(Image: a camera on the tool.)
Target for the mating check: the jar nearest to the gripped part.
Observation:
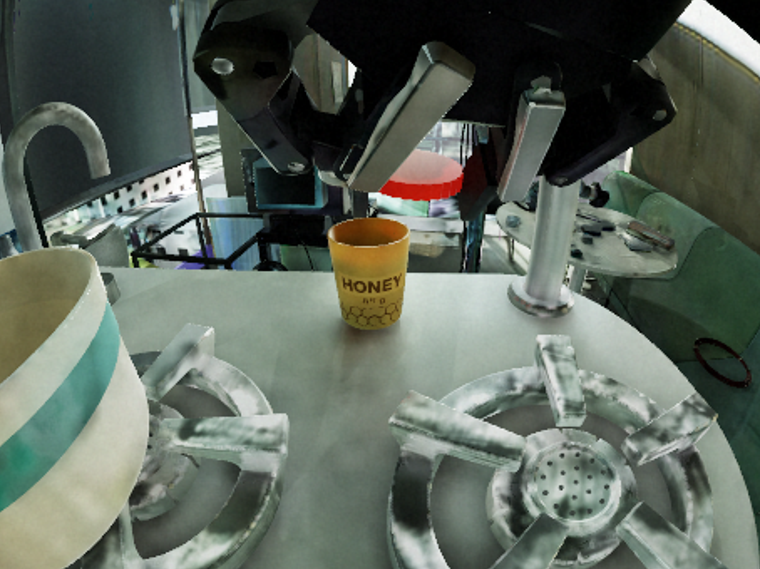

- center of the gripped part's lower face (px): [411, 178]
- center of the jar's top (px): [368, 230]
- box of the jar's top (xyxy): [326, 216, 410, 247]
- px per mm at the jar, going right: 1.9
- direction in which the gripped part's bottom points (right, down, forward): [0.01, 0.81, 0.58]
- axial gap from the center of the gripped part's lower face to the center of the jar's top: 30 mm
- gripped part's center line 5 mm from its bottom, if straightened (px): [411, 168]
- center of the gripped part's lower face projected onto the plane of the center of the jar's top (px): [411, 235]

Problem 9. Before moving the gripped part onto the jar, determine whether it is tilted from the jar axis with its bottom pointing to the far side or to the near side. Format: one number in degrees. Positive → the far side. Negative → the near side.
9.7

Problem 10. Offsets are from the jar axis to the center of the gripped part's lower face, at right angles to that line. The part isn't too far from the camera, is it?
No, it isn't.

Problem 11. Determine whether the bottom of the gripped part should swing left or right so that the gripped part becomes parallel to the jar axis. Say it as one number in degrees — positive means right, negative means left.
3.6

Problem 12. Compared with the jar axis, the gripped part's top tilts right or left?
right
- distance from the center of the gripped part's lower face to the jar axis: 24 mm
